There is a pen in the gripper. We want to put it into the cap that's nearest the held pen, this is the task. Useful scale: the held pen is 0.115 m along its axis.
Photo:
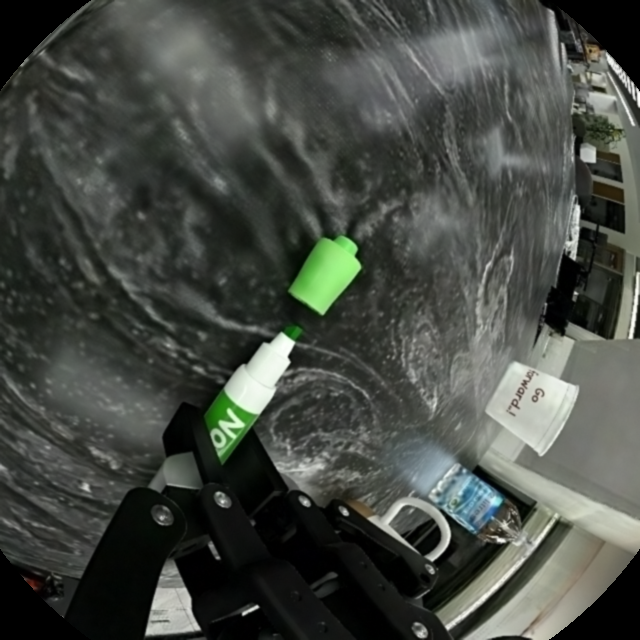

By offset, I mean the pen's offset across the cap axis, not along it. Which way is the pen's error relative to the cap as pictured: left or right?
Right

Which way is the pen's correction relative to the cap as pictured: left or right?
Left

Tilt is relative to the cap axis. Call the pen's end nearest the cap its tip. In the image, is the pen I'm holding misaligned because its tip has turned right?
Yes
